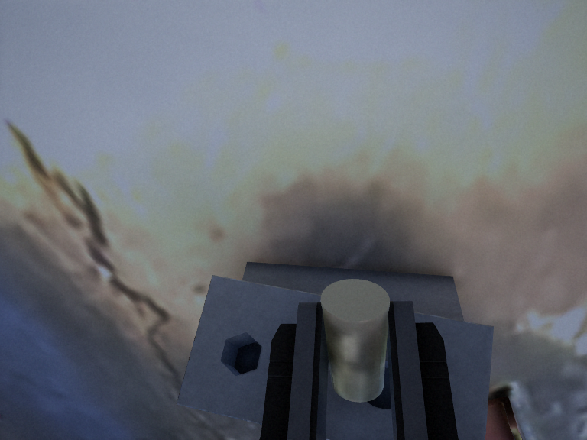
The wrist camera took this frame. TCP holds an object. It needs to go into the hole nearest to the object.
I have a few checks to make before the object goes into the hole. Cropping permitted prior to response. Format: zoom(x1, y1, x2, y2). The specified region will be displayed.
zoom(210, 220, 430, 440)
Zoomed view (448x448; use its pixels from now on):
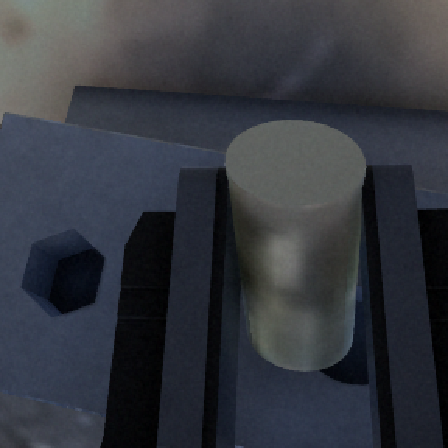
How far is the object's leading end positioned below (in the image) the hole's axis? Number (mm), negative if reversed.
2.4
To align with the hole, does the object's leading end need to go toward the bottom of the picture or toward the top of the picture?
up
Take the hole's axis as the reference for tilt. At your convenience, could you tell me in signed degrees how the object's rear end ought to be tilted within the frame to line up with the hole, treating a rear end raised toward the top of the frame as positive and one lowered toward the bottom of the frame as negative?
-28°
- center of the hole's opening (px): [355, 334]
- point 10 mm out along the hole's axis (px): [357, 329]
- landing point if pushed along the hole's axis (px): [300, 348]
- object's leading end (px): [299, 332]
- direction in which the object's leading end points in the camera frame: [0.09, 0.77, 0.63]
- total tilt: 28 degrees
